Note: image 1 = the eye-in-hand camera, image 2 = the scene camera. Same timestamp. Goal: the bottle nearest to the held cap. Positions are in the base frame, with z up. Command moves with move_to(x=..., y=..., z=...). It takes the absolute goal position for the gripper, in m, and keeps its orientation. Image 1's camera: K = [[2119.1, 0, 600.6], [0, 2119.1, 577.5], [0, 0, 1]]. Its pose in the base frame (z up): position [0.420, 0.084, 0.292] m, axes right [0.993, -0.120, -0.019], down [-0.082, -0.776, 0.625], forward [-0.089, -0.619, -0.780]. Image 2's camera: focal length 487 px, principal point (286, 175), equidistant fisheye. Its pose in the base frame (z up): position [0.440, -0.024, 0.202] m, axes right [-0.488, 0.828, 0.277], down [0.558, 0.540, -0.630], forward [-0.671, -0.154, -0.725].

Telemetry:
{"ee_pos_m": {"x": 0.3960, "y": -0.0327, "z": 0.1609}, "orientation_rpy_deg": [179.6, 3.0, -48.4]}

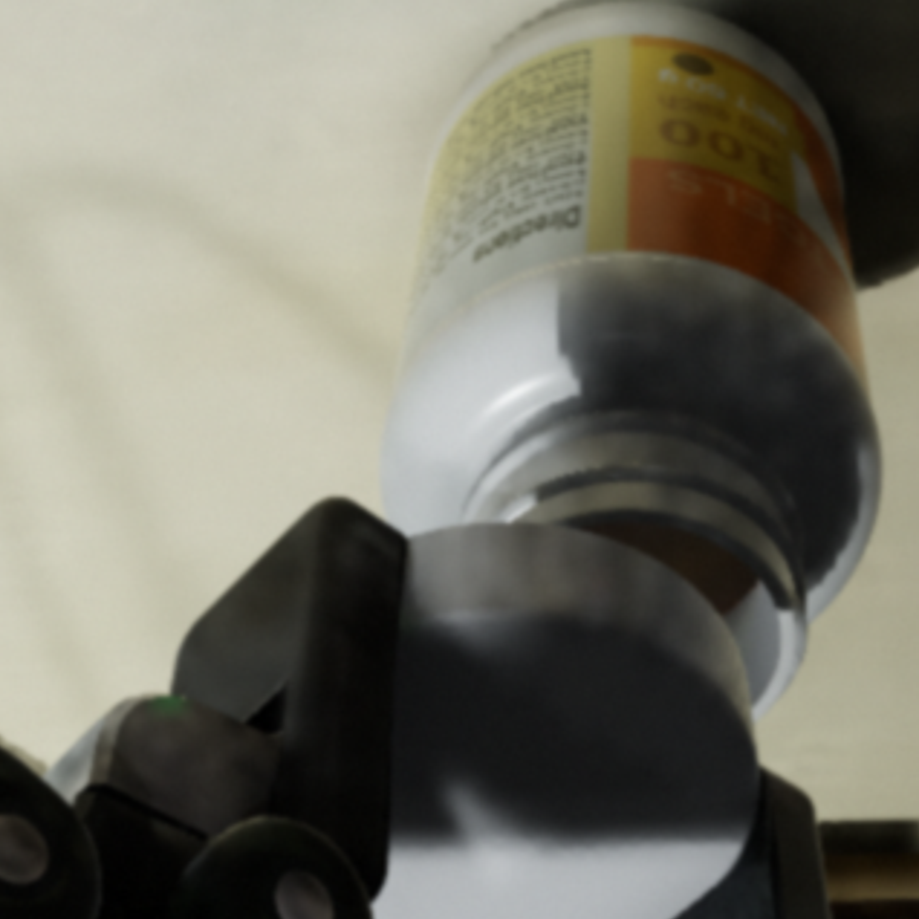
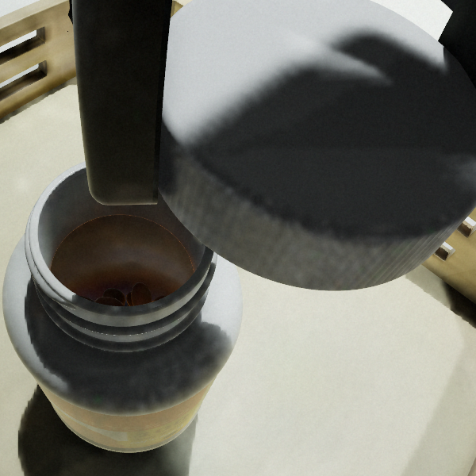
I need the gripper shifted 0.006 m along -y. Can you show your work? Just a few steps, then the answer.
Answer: Now at {"x": 0.3960, "y": -0.0327, "z": 0.1609}
Move by {"x": 0.0000, "y": -0.0060, "z": 0.0000}
x: 0.3960 + 0.0000 = 0.3960
y: -0.0327 - 0.0060 = -0.0387
z: 0.1609 + 0.0000 = 0.1609
=> move_to(x=0.3960, y=-0.0387, z=0.1609)

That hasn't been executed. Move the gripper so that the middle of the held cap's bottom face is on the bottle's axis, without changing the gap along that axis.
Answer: move_to(x=0.4033, y=-0.0564, z=0.1609)
